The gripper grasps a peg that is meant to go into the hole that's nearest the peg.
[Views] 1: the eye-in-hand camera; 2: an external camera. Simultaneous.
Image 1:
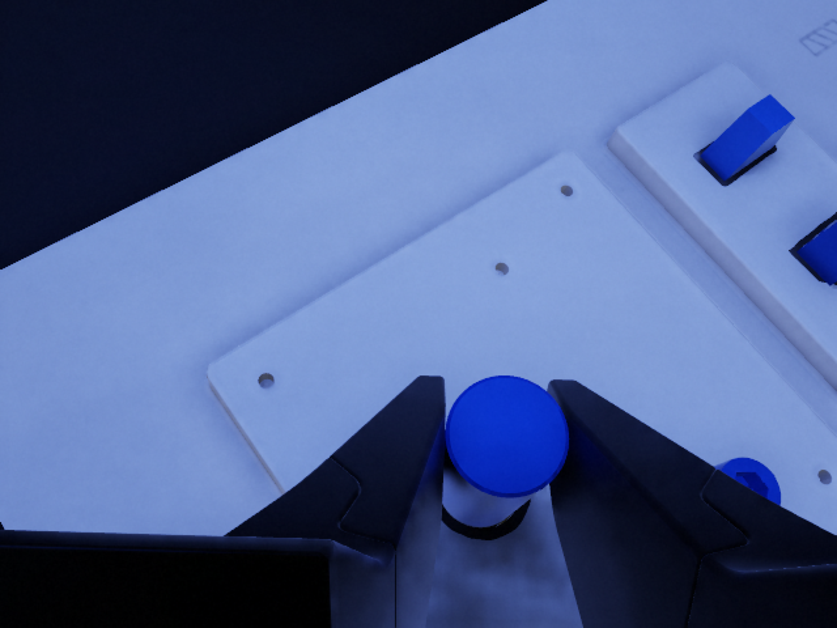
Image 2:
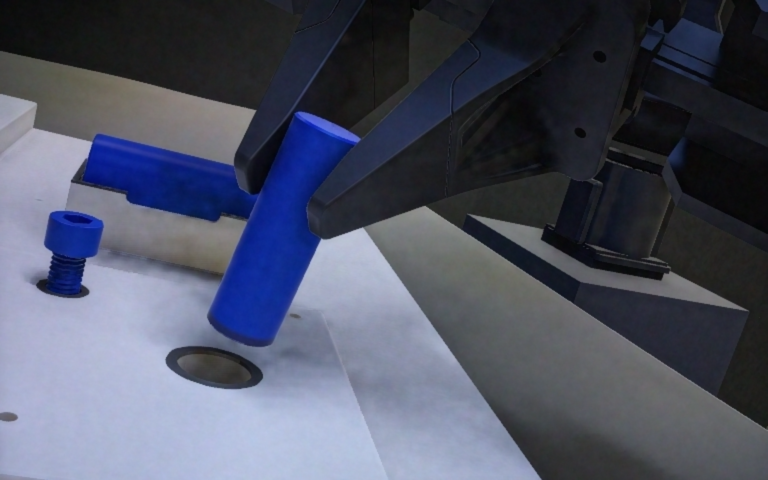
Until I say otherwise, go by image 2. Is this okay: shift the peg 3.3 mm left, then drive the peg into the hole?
Not yet. Swing the peg's back end 9.1° left and 2.3° away from the camera, pivoting on its leading end. Then make that move, and slide it straight in.

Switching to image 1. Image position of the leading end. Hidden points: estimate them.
x=478, y=484

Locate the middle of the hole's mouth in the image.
x=481, y=486

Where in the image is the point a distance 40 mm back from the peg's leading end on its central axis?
x=499, y=446

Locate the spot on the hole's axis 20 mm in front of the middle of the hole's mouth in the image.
x=506, y=467

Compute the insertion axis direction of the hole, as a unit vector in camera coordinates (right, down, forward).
[-0.15, 0.40, 0.91]

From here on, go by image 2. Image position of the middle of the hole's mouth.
x=215, y=366

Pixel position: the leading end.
x=239, y=329

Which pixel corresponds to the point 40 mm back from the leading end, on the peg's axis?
x=312, y=169

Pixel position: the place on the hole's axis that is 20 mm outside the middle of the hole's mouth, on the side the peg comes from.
x=236, y=284

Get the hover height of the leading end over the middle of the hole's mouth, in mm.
10.2 mm

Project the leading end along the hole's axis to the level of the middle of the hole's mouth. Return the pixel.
x=229, y=370

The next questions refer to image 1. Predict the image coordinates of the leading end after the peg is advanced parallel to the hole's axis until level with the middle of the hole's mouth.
x=467, y=493

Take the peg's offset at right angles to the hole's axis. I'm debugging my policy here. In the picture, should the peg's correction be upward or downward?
Upward

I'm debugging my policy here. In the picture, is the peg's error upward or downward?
Downward
